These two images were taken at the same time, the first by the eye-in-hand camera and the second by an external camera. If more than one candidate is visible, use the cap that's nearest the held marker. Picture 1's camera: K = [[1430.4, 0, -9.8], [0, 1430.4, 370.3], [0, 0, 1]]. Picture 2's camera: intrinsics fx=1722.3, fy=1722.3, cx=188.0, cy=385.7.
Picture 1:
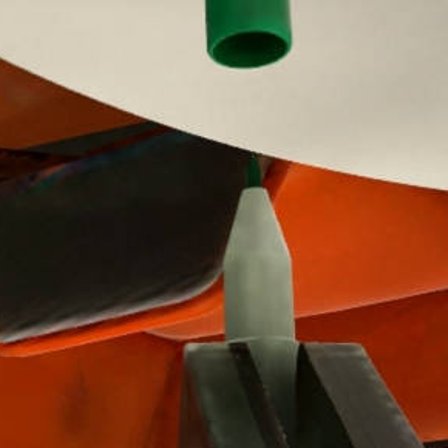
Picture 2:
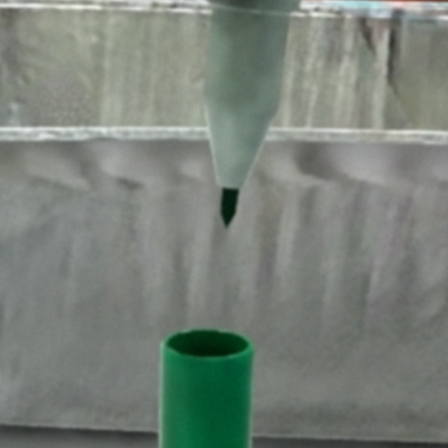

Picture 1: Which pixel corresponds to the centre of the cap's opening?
[249, 49]

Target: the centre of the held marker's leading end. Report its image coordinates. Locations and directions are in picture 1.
[252, 152]

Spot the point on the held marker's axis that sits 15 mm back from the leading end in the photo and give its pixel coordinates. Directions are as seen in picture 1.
[257, 268]

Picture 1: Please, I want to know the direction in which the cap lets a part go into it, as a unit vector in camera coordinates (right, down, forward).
[0.01, -0.96, 0.27]

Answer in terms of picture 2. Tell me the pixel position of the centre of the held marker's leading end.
[226, 229]

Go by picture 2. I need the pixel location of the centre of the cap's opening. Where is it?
[207, 343]

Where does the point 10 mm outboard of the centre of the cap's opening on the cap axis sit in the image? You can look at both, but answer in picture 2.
[210, 259]

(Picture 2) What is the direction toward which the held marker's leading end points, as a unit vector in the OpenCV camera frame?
[-0.11, 0.94, 0.31]

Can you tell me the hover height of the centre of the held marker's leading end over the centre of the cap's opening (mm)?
13.3

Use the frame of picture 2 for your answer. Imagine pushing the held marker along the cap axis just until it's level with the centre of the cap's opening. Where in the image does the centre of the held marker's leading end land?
[222, 341]

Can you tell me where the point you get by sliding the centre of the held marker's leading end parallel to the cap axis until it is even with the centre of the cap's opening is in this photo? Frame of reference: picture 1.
[248, 57]

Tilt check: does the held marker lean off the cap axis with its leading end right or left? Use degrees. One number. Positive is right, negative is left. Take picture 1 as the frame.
0

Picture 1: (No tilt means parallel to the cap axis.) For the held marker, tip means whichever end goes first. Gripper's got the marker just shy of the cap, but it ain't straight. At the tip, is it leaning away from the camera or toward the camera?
Toward

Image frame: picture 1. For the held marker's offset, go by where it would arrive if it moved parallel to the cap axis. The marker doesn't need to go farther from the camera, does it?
No, it doesn't.

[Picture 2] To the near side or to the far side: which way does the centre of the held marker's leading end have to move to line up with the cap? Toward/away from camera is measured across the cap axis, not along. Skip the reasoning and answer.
Near side

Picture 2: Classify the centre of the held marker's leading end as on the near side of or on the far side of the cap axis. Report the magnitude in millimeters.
0.9 mm to the far side
